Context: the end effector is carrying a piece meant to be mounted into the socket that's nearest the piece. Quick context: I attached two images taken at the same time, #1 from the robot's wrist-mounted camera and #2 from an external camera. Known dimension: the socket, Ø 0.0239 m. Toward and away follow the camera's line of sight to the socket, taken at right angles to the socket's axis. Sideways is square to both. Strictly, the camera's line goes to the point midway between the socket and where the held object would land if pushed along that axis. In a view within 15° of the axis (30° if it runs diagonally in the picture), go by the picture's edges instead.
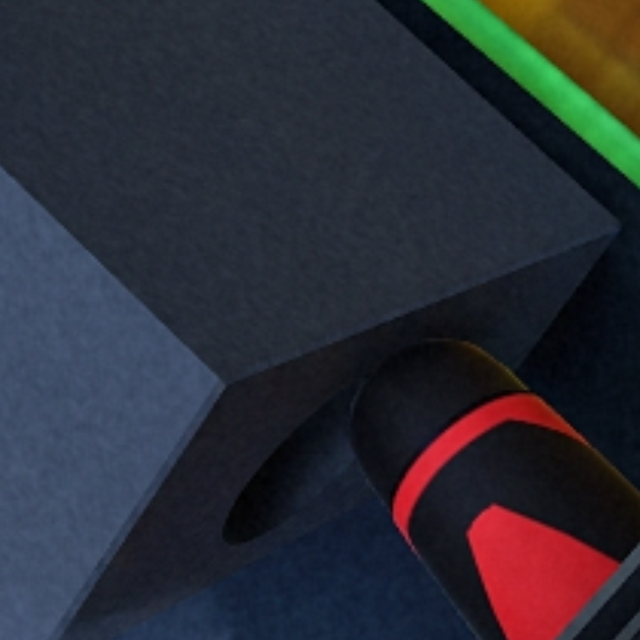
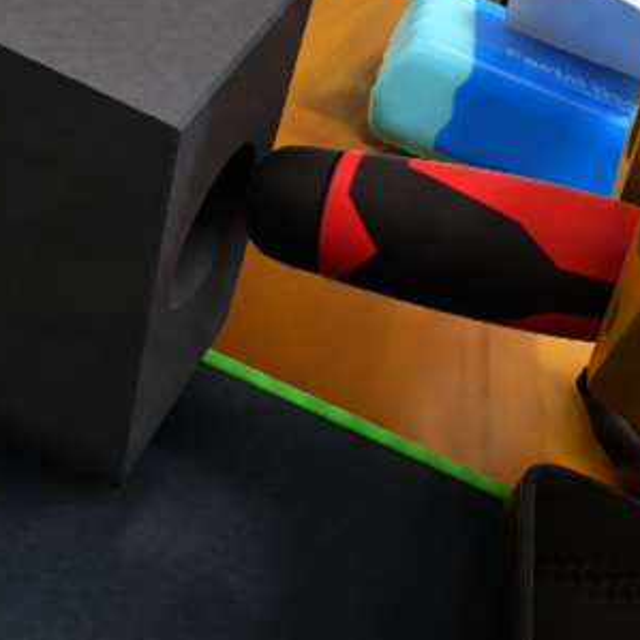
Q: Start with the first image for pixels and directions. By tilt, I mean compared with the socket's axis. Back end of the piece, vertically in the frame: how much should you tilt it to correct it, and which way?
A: 5°, up

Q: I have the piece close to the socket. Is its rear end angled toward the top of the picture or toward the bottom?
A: Bottom

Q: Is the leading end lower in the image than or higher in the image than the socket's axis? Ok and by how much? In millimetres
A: Higher, 10.7 mm

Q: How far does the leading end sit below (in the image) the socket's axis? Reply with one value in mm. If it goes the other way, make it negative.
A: -10.7

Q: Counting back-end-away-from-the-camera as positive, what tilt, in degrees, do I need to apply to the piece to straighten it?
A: 13 degrees

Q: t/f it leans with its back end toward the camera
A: true
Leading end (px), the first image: [394, 375]
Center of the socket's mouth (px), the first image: [317, 454]
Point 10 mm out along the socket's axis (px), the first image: [388, 522]
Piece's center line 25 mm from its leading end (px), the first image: [548, 552]
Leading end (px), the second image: [250, 195]
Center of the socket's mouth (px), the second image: [214, 225]
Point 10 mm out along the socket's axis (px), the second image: [282, 258]
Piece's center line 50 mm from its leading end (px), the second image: [603, 273]
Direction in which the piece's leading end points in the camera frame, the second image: [-0.96, -0.23, 0.14]
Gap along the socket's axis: 0.9 mm
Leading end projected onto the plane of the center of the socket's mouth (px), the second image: [244, 192]
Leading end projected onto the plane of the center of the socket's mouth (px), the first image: [388, 369]

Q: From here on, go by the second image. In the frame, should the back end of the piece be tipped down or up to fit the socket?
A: down
